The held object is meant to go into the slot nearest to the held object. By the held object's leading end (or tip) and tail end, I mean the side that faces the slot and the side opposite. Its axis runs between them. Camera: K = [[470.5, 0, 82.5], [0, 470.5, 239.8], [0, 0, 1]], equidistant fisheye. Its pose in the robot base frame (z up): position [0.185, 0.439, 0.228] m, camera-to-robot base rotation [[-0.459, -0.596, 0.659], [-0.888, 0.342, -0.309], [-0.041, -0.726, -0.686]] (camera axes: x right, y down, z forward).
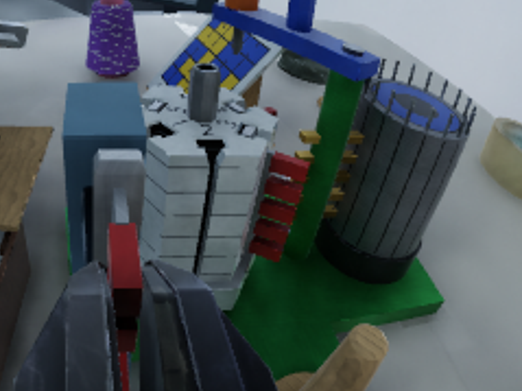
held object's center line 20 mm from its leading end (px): x=117, y=320
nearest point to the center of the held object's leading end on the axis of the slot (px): x=104, y=304
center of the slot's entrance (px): x=103, y=286
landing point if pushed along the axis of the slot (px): x=112, y=246
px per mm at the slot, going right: 3.0
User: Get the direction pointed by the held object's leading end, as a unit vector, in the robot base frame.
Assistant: [0.89, -0.46, 0.00]
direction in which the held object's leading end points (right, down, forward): [0.00, -0.69, 0.72]
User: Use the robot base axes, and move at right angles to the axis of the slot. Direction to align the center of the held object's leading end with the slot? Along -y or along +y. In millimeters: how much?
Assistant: +y, 3 mm
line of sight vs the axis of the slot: 49°
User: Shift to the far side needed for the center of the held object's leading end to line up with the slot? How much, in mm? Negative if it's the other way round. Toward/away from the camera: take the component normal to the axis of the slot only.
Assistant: 18
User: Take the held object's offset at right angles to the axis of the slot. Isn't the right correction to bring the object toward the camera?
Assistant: No
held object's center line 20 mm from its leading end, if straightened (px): x=115, y=320
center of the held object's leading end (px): x=113, y=265
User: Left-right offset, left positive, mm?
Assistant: -3 mm
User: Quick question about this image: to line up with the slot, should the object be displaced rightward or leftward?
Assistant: It should be displaced leftward.
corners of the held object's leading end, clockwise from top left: x=93, y=146, x=143, y=146, x=126, y=343, x=92, y=343
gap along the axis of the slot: 8 mm
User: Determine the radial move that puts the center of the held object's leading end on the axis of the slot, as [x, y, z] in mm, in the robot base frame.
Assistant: [1.4, 2.6, -18.1]
